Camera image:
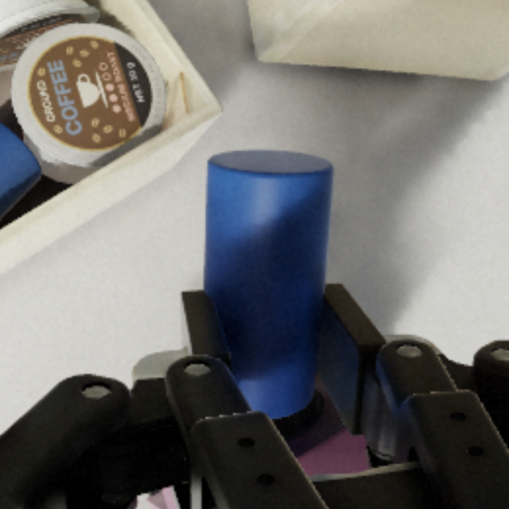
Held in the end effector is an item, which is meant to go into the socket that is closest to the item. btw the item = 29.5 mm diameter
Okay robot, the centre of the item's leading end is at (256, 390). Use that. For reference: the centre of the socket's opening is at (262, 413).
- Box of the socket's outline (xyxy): [206, 383, 319, 447]
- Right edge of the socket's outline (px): (318, 399)
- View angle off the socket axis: 58 degrees
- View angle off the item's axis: 60 degrees
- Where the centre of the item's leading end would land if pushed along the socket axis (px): (262, 417)
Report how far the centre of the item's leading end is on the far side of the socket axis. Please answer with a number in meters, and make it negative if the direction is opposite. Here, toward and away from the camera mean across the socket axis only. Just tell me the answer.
-0.0019
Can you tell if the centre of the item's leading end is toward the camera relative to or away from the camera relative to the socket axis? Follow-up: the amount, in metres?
Toward, 0.0019 m
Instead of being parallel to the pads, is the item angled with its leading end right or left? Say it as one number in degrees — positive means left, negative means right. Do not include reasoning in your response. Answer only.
2
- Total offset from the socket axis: 0.0019 m
